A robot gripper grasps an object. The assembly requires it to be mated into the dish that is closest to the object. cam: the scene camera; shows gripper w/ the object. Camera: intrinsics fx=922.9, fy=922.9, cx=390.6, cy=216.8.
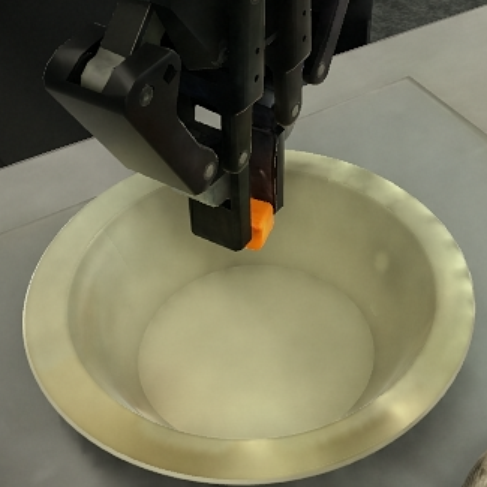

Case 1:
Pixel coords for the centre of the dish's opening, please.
(255, 285)

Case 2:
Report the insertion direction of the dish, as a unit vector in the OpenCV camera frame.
[-0.08, 0.73, 0.68]

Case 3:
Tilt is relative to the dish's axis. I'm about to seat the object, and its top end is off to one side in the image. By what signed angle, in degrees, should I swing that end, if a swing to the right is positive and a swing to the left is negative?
4°

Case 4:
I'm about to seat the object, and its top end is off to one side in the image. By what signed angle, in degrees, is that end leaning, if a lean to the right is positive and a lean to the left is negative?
-4°

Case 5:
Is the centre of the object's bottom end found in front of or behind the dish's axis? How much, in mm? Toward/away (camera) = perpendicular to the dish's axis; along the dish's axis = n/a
17.5 mm behind

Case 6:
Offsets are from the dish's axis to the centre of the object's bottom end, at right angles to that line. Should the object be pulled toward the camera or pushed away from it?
pulled

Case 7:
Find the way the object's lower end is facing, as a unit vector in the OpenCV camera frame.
[0.00, 0.78, 0.63]

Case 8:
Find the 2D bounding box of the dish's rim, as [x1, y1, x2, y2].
[67, 169, 433, 437]

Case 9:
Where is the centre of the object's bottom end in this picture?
(242, 234)

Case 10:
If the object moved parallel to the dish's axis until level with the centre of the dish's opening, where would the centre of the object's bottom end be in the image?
(242, 251)

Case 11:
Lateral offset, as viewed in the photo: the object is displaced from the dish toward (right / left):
Left

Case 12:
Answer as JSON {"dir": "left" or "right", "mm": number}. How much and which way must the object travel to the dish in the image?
{"dir": "right", "mm": 4.0}

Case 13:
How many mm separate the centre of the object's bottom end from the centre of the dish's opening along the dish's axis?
8.9 mm

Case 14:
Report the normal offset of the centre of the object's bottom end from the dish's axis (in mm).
17.9
